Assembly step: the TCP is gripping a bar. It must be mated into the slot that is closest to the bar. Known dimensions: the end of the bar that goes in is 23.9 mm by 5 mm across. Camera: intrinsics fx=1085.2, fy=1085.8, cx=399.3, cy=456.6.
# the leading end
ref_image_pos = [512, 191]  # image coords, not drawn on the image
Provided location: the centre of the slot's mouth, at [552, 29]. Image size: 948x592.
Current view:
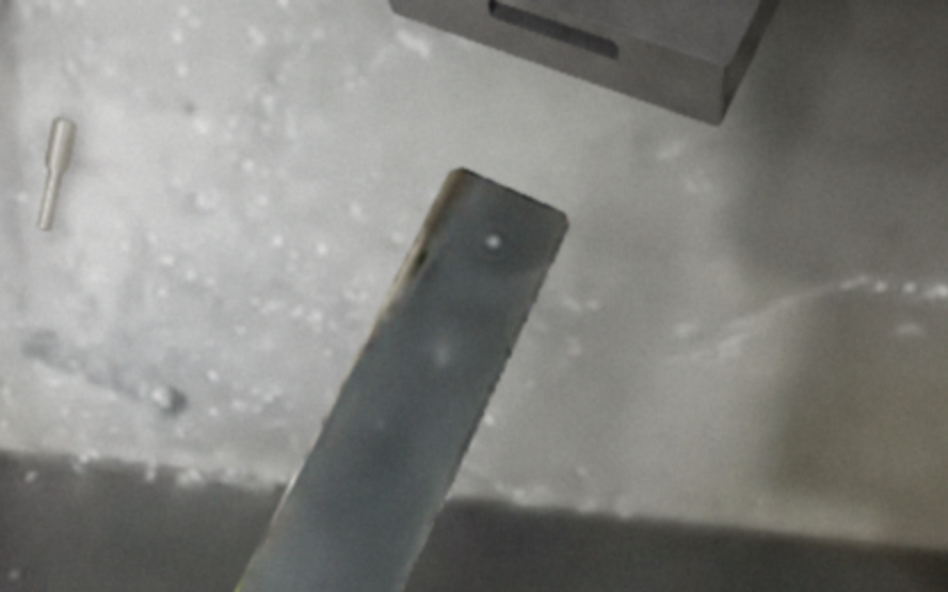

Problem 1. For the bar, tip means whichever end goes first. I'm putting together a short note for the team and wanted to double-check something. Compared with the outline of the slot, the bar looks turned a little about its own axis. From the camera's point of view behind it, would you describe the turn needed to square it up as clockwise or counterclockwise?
Counterclockwise
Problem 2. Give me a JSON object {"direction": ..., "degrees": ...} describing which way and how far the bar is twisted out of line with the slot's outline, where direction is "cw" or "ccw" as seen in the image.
{"direction": "cw", "degrees": 7}
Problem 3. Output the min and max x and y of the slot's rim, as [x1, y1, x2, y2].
[488, 0, 618, 60]
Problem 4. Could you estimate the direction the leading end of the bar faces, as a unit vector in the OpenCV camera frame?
[0.43, -0.90, 0.07]
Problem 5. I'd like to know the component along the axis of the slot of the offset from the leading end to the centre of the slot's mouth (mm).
28.7
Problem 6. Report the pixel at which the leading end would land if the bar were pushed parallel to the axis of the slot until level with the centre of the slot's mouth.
[583, 46]
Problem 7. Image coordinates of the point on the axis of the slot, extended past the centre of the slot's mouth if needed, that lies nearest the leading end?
[480, 174]
